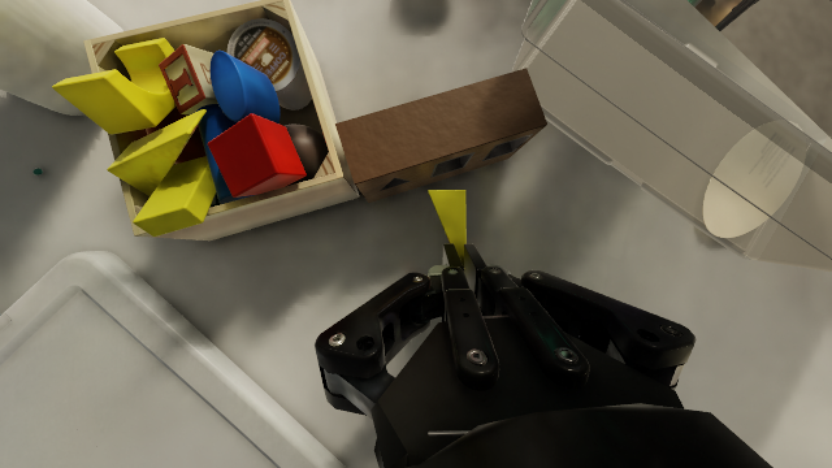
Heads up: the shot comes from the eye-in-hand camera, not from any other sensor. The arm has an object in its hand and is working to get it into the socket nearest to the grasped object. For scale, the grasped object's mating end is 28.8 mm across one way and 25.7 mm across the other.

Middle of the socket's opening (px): (451, 165)
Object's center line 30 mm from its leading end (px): (446, 234)
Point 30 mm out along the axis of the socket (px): (464, 202)
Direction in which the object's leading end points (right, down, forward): [0.00, -1.00, 0.00]
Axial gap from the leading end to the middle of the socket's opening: 21 mm
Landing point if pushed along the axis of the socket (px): (438, 166)
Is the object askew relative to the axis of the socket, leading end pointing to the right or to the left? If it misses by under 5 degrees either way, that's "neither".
Right
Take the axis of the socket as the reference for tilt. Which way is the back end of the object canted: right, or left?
It's canted left.
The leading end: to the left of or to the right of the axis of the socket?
Left
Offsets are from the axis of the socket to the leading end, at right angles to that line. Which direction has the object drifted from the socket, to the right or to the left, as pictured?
It has drifted to the left.
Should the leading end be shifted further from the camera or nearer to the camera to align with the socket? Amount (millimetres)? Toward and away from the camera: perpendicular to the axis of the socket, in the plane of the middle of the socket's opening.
Can't tell exactly from this view: probably between 0 mm and 16 mm further. A closer look or another angle would help.
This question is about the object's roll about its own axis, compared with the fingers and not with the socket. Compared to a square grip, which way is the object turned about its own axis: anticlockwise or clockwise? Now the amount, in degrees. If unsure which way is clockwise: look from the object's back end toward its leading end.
Anticlockwise, 8 degrees
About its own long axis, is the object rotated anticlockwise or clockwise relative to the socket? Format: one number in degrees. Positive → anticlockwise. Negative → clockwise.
12
